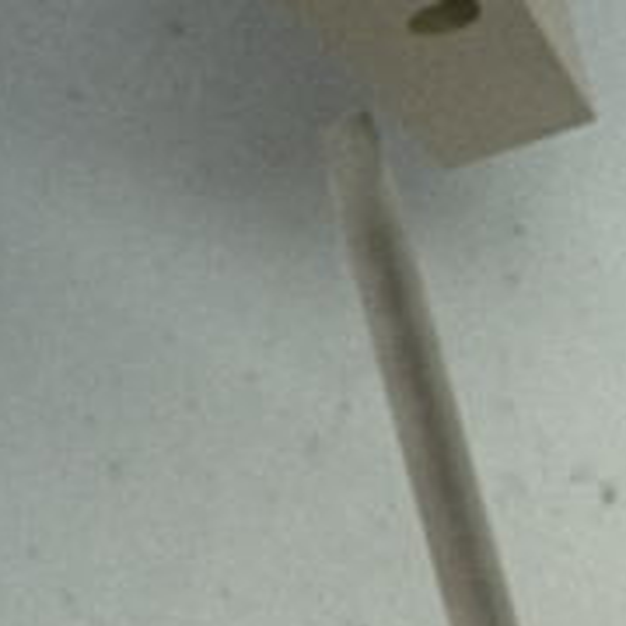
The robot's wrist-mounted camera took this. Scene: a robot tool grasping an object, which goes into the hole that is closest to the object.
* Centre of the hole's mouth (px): [444, 18]
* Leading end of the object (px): [345, 122]
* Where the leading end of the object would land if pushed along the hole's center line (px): [318, 32]
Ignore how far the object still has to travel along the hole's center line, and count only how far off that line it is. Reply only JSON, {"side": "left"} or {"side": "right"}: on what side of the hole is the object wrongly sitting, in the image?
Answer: {"side": "left"}
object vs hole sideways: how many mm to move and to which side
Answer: 9.1 mm, right
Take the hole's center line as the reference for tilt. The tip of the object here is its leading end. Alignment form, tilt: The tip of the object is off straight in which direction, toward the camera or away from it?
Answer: The tip is off straight by 18° away from the camera.
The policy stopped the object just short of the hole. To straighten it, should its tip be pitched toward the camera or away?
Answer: Its tip should be pitched toward the camera.
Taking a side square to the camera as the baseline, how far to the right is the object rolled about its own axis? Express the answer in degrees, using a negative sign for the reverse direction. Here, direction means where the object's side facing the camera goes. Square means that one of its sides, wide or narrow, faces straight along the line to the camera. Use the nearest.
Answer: -14
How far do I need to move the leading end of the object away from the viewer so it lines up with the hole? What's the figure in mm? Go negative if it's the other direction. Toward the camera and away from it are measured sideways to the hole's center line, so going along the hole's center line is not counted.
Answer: +3.0
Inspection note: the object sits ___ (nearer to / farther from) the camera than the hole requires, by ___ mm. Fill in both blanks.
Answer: Nearer to, 3.0 mm
